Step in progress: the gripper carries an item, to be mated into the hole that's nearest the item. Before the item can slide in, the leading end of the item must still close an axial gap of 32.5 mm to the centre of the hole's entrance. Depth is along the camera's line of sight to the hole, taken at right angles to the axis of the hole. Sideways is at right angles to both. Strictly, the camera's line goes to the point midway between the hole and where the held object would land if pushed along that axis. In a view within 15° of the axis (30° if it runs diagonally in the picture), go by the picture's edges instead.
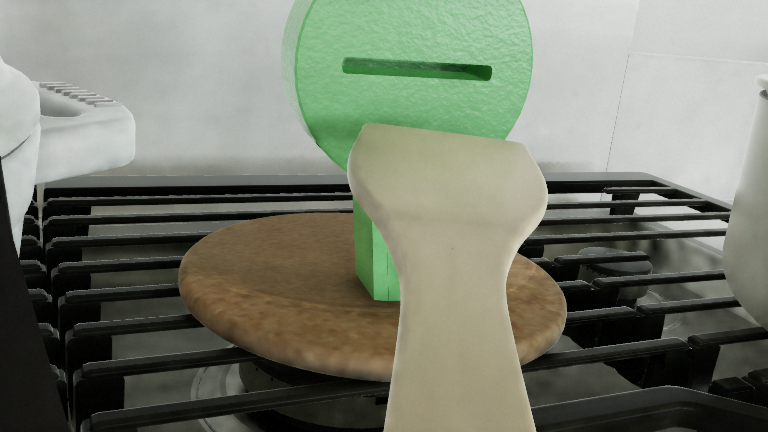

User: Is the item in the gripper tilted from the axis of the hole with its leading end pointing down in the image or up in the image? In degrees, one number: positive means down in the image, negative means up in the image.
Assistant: -10.7
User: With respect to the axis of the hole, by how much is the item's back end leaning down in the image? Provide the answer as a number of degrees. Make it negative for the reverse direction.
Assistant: +10.7
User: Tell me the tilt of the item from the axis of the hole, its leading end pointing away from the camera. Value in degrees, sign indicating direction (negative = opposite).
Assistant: +17.4
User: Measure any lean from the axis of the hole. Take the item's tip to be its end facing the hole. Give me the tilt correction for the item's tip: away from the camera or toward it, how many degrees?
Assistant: Toward the camera, 17.4°
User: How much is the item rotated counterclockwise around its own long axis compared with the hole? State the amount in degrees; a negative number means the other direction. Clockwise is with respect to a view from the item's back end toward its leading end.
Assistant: -1.3
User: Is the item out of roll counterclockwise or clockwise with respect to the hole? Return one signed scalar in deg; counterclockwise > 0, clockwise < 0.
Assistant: -1.3
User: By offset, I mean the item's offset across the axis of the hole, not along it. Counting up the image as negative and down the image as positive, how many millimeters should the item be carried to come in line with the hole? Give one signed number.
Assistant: -17.9 mm
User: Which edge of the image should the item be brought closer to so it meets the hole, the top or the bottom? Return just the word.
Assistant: top
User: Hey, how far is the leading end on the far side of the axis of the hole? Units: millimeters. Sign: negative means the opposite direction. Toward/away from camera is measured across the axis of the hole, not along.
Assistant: +7.7
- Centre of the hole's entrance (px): [419, 69]
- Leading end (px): [444, 134]
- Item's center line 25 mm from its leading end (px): [445, 153]
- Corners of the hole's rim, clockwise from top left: [342, 56], [493, 65], [490, 81], [341, 73]
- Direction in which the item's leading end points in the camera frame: [0.06, -0.35, 0.94]
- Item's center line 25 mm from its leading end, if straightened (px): [470, 150]
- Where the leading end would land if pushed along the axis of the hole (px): [415, 117]
